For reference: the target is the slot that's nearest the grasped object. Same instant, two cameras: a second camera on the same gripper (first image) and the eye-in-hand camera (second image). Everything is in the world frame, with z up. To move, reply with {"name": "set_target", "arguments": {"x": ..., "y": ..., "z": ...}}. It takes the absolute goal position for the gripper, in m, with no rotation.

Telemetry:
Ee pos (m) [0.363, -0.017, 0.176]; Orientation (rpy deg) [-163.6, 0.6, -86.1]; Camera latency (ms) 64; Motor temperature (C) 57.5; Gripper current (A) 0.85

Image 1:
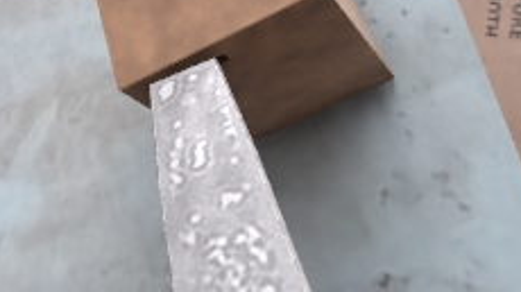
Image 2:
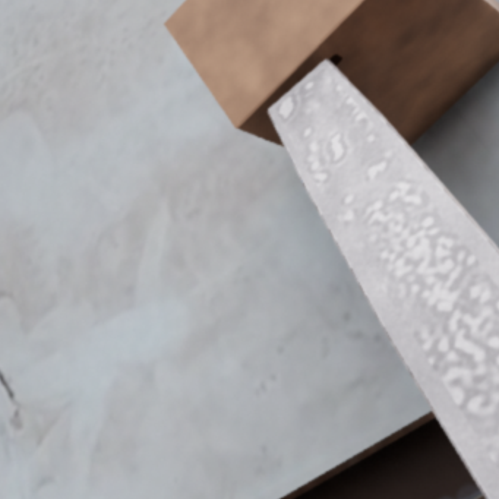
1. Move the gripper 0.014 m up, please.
{"name": "set_target", "arguments": {"x": 0.363, "y": -0.017, "z": 0.190}}
